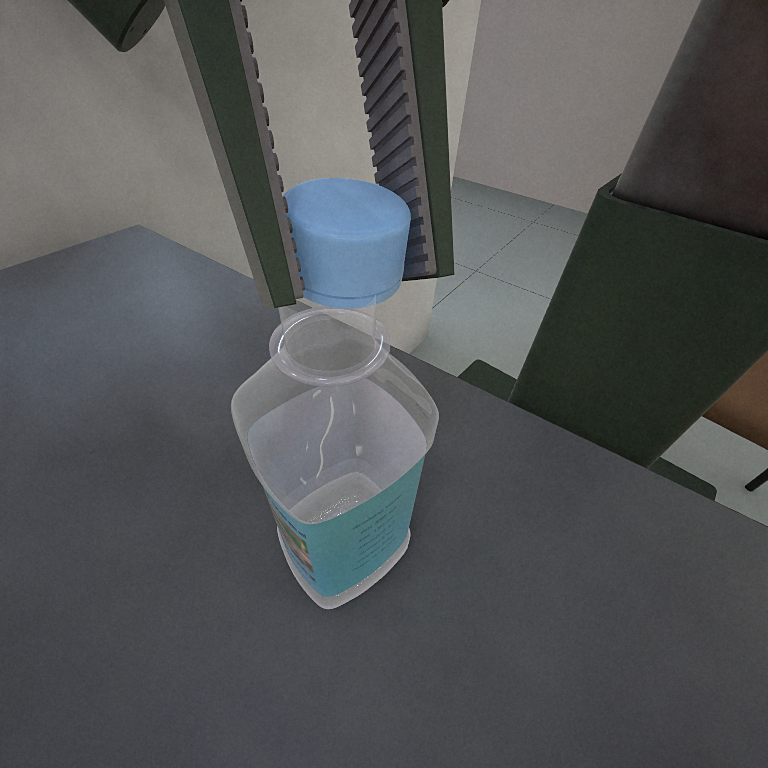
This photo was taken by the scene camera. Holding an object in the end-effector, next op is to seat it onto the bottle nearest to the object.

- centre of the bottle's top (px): (330, 339)
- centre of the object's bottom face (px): (344, 273)
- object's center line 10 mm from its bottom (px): (345, 238)
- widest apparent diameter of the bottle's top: 122 px
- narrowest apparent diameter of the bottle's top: 77 px
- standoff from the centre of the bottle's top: 14.7 mm
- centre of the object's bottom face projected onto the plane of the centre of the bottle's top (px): (345, 317)

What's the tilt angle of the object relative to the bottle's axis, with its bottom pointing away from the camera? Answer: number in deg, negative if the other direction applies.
+3.5

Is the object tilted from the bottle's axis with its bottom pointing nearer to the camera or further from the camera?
further

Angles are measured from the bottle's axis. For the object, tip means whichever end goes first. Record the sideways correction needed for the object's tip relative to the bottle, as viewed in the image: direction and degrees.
Right, 3.1°

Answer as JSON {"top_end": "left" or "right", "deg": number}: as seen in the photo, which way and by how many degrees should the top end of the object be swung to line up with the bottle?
{"top_end": "left", "deg": 3.1}

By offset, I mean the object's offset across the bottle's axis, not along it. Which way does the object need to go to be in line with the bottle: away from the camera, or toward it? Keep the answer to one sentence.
It needs to go toward the camera.

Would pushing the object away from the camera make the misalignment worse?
Yes
